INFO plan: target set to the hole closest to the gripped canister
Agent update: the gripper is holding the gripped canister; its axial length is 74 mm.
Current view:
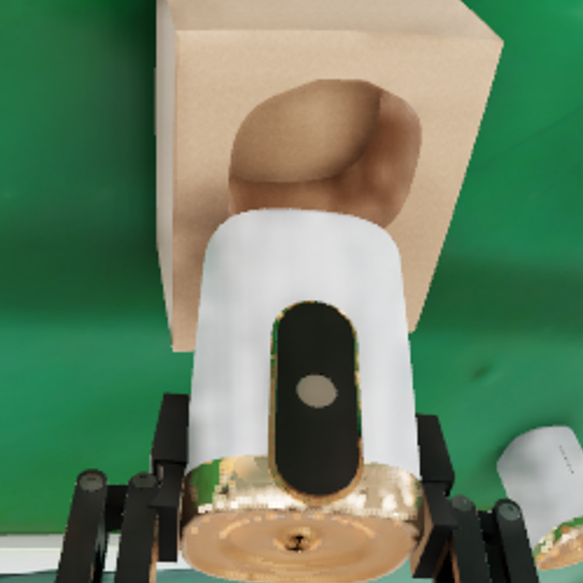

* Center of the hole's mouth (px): x=325, y=172
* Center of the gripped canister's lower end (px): x=299, y=273
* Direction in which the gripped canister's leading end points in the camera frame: [0.04, -0.84, 0.54]
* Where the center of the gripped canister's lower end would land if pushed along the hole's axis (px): x=282, y=226
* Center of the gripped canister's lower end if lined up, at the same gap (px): x=346, y=218

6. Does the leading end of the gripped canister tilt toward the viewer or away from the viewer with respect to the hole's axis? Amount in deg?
Toward, 2°

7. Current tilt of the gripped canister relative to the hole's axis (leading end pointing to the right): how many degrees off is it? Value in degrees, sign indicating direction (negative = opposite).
14

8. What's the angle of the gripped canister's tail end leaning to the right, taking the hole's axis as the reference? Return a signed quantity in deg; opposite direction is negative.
-14

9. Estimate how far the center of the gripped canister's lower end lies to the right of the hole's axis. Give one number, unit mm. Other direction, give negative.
-16

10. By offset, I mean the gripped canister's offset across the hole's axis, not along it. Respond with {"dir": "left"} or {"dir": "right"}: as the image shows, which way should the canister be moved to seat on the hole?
{"dir": "right"}

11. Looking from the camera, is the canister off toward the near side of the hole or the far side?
Far side

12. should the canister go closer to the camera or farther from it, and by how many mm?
closer to the camera, 12 mm
